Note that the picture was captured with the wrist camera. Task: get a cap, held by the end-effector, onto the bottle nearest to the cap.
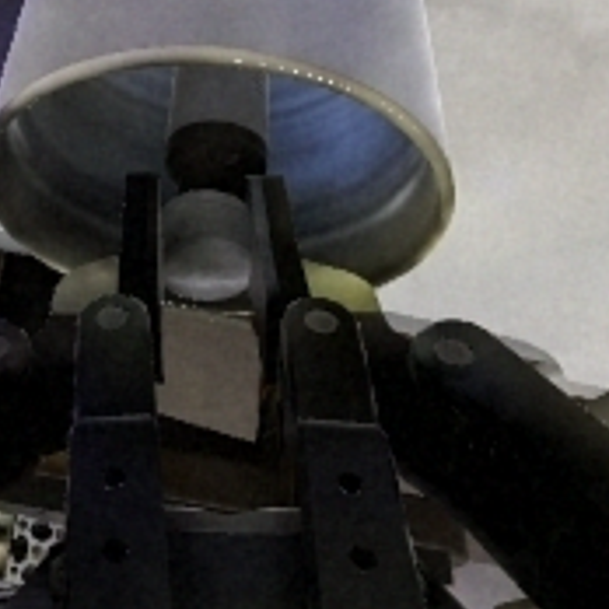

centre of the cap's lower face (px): x=204, y=222
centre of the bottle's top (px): x=212, y=203
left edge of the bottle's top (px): x=176, y=200
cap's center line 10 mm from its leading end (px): x=206, y=258
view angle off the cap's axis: 48.3 deg
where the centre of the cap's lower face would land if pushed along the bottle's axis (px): x=206, y=204
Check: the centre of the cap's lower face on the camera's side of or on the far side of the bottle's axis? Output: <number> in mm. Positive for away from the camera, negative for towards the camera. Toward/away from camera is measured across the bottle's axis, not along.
1
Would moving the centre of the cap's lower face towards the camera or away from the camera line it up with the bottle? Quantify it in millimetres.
towards, 1 mm
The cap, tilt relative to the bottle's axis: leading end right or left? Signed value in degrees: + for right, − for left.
-5.3
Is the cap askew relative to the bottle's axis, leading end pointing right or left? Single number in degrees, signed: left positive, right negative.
5.3
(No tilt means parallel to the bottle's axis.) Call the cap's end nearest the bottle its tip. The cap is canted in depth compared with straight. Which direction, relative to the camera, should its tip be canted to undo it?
Toward the camera
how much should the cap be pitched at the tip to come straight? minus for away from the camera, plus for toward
+11.3°
